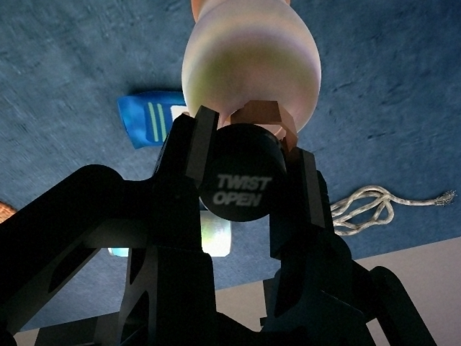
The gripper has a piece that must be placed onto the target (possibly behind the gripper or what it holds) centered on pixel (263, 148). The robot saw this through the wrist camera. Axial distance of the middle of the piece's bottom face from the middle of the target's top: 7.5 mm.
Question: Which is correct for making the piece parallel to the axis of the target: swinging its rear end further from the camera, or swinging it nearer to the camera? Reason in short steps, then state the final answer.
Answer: Leading end at (241, 162)
10 mm back along its center line: (242, 178)
If it were straight, that would be at (243, 182)
The difference has a component of 3.7 px nearer to the camera
At about 1.99 px/mm, that's 3.7 / 1.99 = 1.9 mm
Its rear end leans asin(1.9 / 10) = 11° that way, so its leading end points further from the camera
Final answer: further

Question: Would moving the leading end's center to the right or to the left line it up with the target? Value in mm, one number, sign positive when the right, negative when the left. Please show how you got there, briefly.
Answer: Leading end at (241, 162), target at (263, 148)
Gap along the axis ≈ 7.5 mm
Pushed straight on, it lands at (240, 149)
Its miss has a component of 23.2 px to the left
Scale that way ≈ 2.58 px/mm
Offset = 23.2 / 2.58 = 9.0 mm
Final answer: 9.0
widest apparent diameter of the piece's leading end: 88 px
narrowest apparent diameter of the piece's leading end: 74 px
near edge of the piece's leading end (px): (235, 123)
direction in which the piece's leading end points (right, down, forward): [-0.02, -0.55, 0.83]
